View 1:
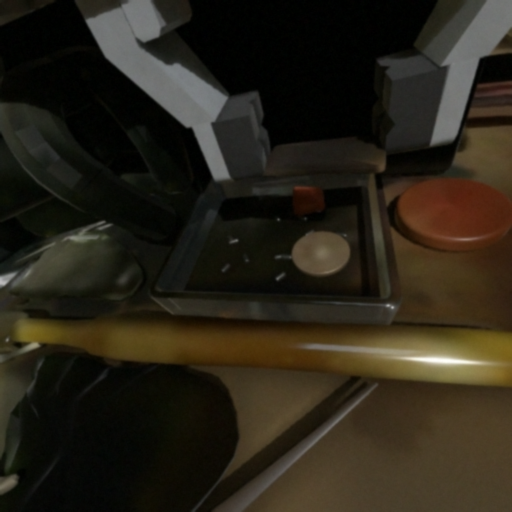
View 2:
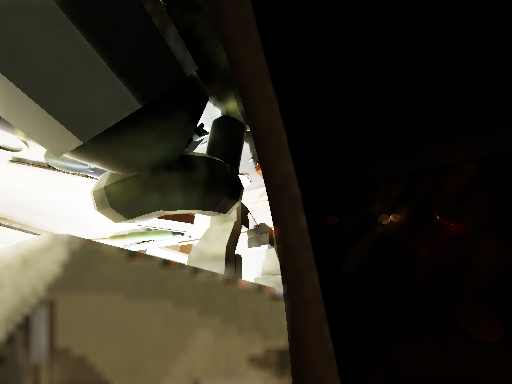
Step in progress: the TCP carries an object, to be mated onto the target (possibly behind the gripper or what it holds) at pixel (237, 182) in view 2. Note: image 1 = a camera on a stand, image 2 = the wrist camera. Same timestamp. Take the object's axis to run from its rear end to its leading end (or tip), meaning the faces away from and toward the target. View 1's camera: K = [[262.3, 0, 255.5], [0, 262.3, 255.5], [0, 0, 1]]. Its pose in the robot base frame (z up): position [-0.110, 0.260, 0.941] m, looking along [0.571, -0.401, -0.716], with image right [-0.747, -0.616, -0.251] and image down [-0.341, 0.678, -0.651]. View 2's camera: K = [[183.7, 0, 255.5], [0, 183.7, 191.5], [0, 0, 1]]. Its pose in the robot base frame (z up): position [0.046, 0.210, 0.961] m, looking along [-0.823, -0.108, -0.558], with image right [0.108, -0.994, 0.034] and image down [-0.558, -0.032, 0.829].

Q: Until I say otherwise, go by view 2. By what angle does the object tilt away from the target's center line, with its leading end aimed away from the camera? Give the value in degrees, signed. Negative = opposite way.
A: 1.3

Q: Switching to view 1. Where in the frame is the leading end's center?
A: x=321, y=160

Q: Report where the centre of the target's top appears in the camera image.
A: x=319, y=250

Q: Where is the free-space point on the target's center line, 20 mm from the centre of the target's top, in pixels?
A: x=314, y=205

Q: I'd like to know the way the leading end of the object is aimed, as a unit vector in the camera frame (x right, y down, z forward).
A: [0.25, 0.67, 0.69]

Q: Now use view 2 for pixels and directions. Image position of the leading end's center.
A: x=242, y=218

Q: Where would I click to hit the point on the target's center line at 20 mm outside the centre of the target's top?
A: x=236, y=203

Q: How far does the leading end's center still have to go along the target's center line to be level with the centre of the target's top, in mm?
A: 32.0 mm

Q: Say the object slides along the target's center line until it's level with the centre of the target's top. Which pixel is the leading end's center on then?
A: x=242, y=183

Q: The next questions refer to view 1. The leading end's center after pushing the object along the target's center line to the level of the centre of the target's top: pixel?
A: x=327, y=242

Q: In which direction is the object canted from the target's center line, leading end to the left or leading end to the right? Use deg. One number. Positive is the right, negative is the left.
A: 0.4
